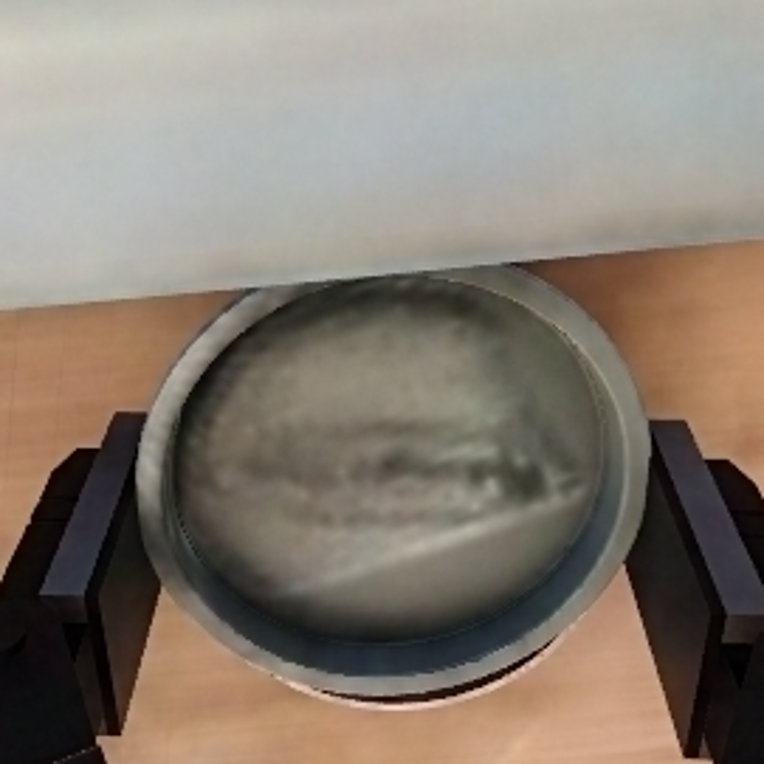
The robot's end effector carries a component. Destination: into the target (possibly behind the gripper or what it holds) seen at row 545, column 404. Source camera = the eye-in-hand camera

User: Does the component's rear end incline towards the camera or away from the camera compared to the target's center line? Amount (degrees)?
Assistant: Away, 1°
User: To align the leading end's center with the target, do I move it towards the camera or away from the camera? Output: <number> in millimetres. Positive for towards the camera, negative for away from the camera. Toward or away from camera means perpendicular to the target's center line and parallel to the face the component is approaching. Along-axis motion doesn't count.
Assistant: -20.1
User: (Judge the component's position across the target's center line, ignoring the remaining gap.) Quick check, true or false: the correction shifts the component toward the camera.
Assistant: False
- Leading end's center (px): (387, 456)
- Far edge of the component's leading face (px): (418, 623)
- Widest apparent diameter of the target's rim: 403 px
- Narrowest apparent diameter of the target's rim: 335 px
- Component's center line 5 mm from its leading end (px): (392, 477)
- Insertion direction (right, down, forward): [-0.02, -0.32, 0.95]
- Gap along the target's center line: 7.8 mm
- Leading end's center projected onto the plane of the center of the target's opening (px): (382, 427)
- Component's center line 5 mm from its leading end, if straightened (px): (391, 477)
